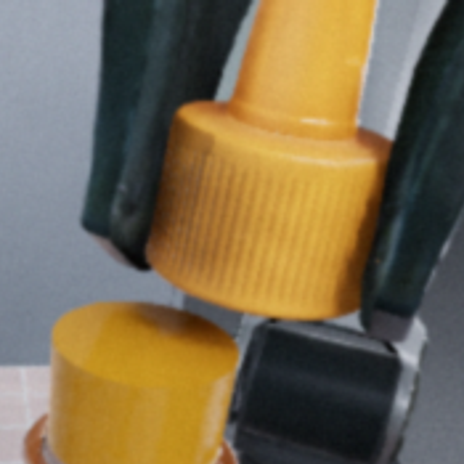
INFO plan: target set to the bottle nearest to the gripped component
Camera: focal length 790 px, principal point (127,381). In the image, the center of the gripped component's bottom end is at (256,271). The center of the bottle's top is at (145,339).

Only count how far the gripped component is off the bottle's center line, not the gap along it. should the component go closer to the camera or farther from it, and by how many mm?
closer to the camera, 10.4 mm
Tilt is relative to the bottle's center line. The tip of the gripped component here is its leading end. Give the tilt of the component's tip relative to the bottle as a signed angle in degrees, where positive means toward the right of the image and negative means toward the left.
-2°
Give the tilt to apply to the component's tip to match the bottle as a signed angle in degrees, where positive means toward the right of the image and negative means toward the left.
+2°
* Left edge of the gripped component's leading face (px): (145,250)
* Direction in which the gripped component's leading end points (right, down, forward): [-0.14, 0.86, 0.49]
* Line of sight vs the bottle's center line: 63°
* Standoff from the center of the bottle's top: 8.2 mm
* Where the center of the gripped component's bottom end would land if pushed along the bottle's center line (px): (245,323)
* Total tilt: 2°
